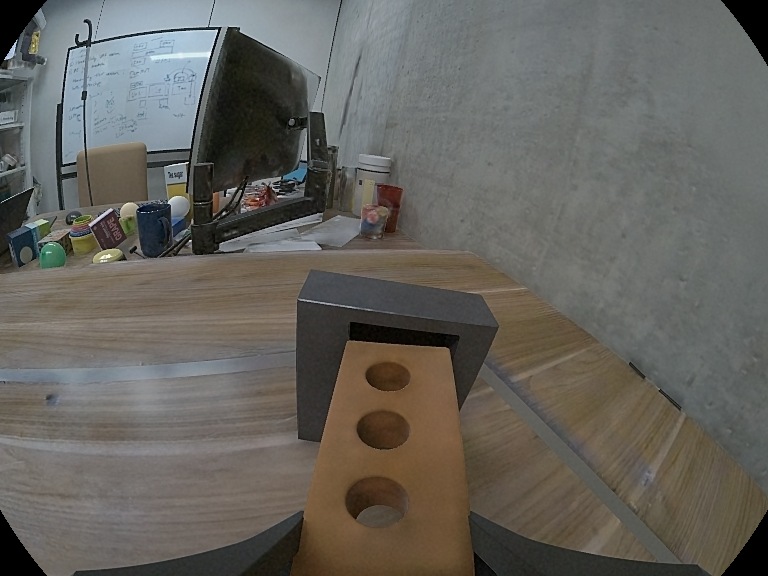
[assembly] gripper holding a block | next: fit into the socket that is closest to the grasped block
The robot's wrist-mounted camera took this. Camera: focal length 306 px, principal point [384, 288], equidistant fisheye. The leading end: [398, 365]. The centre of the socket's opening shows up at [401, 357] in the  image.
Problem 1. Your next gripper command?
Swing the block's tail end 5° right, pivoting on its leading end. Twist it 8° clockwise, as seen from its tail end. Move the block 3.4 mm toward the camera. Then slide it straight in.
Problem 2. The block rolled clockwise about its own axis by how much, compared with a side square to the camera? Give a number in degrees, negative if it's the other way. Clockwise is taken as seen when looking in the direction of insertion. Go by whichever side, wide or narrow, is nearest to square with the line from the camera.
1
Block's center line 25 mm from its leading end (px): [396, 403]
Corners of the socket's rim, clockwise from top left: [349, 321], [464, 335], [444, 385], [342, 375]
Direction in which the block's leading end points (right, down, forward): [0.08, -0.48, 0.87]
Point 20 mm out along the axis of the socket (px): [403, 384]
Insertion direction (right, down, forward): [-0.02, -0.46, 0.89]
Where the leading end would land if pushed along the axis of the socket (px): [398, 362]
